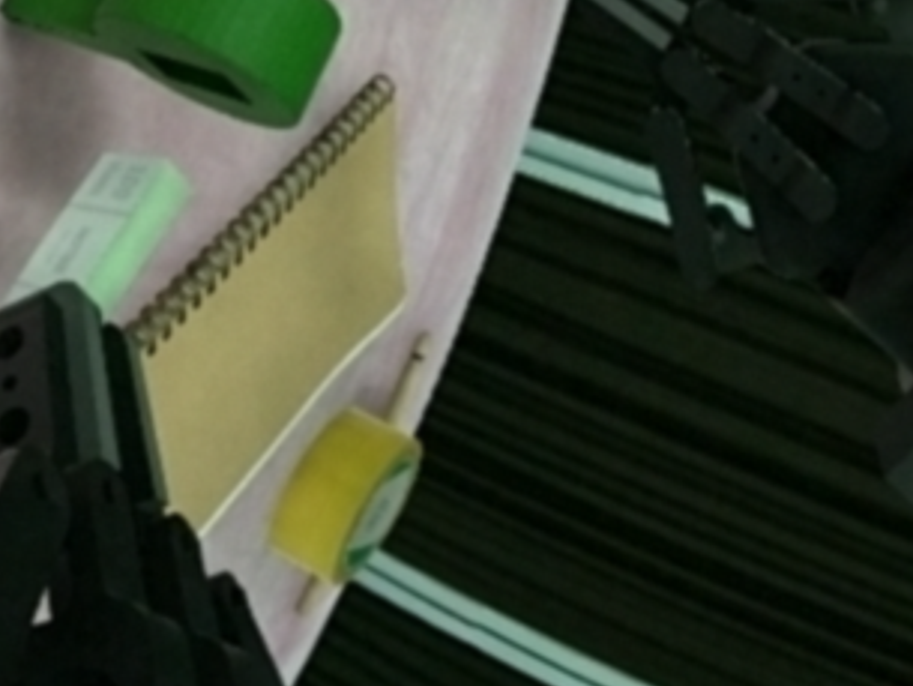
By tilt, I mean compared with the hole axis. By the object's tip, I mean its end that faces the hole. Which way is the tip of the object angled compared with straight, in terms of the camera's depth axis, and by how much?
Away from the camera, 16.8°
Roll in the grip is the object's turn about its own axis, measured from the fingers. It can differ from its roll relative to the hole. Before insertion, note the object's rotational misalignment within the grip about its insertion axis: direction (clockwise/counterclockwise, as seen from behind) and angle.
Counterclockwise, 6.3°
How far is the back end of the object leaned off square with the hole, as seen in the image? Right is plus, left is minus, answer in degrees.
-5.5°
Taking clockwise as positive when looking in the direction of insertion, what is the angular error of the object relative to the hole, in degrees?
-14.2°
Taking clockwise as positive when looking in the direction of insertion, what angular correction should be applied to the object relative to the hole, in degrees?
14.2°
